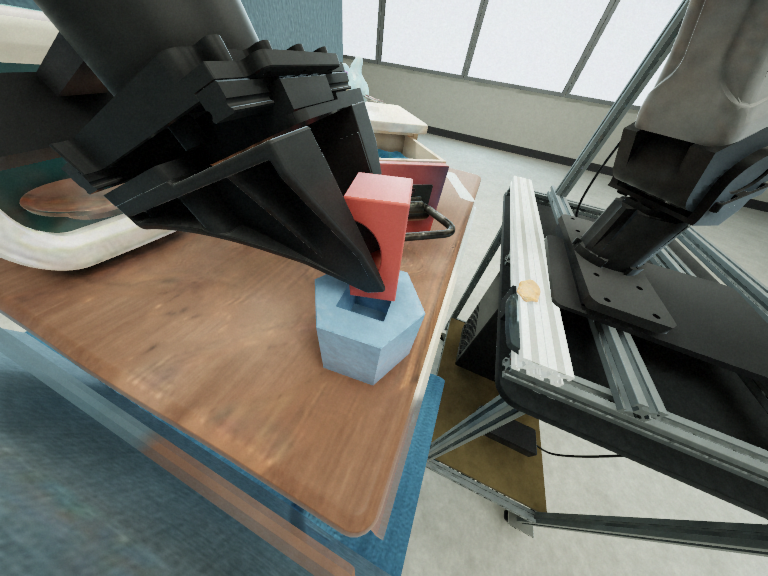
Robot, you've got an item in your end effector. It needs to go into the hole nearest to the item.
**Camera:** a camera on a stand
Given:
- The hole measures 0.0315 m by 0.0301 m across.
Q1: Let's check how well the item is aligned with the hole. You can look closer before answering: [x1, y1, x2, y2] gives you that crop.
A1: [260, 130, 490, 360]
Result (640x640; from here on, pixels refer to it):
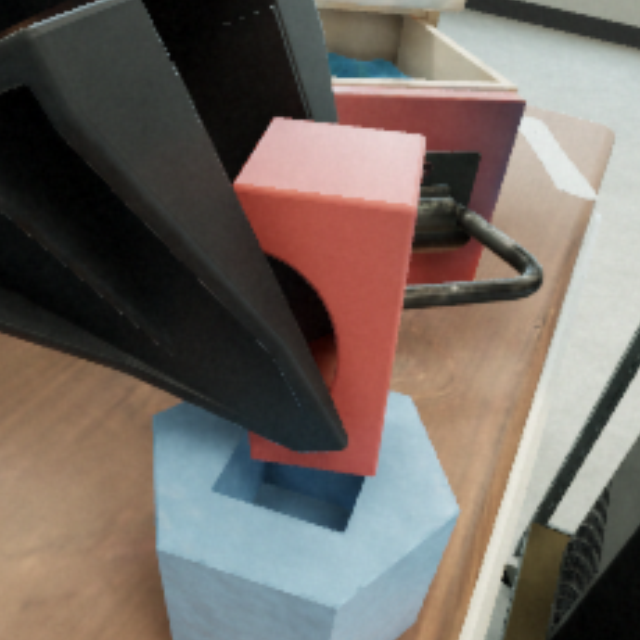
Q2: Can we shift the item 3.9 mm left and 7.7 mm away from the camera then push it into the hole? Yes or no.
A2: No. That move goes the wrong way. Swing the item's tail end 3.0° right, pivoting on its bottom. Turn it 8.9° clockwise, as seen from its tail end. Shift the item 3.9 mm left and 7.7 mm toward the camera. Then guide it straight in.
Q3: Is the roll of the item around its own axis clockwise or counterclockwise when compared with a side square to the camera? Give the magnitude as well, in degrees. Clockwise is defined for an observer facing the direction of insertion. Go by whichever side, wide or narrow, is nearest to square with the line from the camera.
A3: 7.2° clockwise
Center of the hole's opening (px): (301, 460)
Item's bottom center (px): (322, 423)
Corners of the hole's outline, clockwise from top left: (265, 398), (382, 433), (344, 534), (209, 490)
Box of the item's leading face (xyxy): [249, 375, 387, 479]
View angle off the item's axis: 45.1°
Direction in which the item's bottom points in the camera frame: [-0.06, 0.69, 0.72]
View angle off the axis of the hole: 41.8°
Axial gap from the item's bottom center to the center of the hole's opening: 4.9 mm
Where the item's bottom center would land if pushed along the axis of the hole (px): (321, 437)
